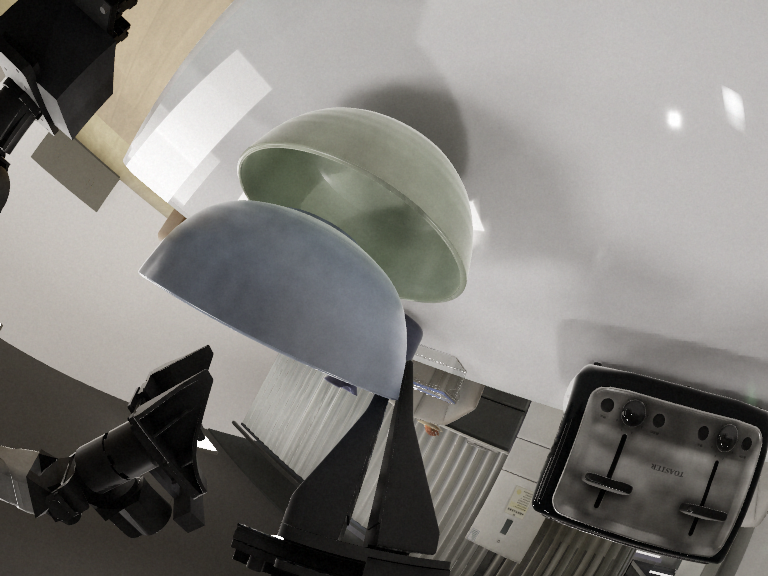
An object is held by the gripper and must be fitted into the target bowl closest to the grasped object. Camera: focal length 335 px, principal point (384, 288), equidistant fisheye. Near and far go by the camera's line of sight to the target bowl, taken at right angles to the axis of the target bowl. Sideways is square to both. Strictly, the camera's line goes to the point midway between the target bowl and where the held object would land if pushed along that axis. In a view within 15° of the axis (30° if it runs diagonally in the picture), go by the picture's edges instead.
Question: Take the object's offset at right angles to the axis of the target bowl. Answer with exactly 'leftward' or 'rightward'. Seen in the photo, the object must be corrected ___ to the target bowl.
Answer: rightward
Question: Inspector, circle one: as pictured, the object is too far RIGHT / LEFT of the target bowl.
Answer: Left
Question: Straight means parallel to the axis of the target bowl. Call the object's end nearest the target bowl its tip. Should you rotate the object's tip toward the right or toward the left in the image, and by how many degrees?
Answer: Toward the right, 3°
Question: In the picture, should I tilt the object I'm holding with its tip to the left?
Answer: No
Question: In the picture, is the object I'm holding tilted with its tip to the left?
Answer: Yes
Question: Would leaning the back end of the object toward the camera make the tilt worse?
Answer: Yes
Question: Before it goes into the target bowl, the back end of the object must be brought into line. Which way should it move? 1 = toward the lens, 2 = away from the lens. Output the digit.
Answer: 2
